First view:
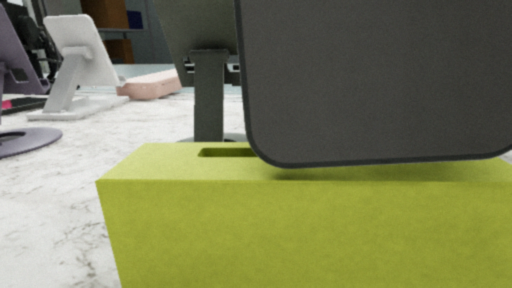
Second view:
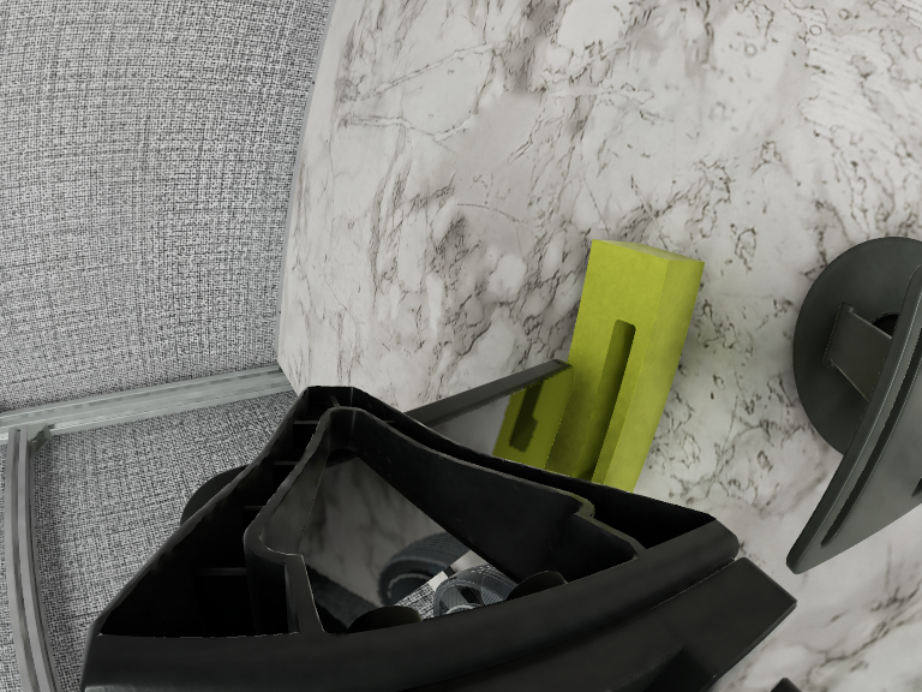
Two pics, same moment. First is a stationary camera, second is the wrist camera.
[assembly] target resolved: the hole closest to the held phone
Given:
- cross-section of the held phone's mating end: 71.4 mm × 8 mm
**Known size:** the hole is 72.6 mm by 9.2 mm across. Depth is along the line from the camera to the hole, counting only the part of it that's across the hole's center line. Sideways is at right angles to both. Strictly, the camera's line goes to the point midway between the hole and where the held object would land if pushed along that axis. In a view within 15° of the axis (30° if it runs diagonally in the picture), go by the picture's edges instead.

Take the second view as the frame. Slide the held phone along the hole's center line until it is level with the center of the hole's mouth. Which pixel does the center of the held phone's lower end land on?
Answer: (554, 430)

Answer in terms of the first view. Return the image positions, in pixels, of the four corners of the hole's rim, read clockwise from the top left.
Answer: (202, 147), (404, 147), (416, 157), (195, 157)

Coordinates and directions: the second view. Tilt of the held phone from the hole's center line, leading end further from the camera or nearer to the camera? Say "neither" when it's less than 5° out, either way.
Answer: further

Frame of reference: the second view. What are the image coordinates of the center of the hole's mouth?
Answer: (602, 410)

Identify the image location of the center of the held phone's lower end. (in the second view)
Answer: (548, 433)

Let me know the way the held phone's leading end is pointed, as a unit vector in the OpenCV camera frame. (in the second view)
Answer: [0.61, -0.14, 0.78]

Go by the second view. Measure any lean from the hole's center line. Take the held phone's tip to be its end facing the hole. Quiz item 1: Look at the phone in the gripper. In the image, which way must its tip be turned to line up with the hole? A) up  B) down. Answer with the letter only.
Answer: B

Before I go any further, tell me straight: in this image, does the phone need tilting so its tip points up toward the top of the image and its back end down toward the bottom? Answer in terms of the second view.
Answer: No

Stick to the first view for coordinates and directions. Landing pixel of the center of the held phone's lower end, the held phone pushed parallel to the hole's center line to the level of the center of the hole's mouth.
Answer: (375, 177)

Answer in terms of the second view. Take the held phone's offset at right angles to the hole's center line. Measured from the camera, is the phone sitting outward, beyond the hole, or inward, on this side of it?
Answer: Outward

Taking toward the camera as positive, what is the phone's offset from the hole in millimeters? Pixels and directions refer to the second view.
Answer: -27 mm

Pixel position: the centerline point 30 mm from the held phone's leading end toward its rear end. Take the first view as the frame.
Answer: (376, 49)

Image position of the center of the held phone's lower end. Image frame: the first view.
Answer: (377, 162)

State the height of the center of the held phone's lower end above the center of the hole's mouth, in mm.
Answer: 4 mm

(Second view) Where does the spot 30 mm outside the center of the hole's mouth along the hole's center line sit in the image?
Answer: (556, 432)

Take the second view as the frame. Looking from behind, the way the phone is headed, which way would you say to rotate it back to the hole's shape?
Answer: Counterclockwise.

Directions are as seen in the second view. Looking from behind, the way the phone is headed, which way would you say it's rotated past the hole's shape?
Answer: Clockwise.

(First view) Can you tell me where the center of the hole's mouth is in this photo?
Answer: (301, 152)

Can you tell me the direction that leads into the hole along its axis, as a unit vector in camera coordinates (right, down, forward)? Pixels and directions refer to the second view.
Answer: [0.75, -0.14, 0.65]

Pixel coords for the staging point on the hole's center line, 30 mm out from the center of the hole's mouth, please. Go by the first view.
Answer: (303, 62)

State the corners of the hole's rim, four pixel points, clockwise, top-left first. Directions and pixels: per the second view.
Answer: (615, 318), (636, 326), (587, 489), (571, 479)
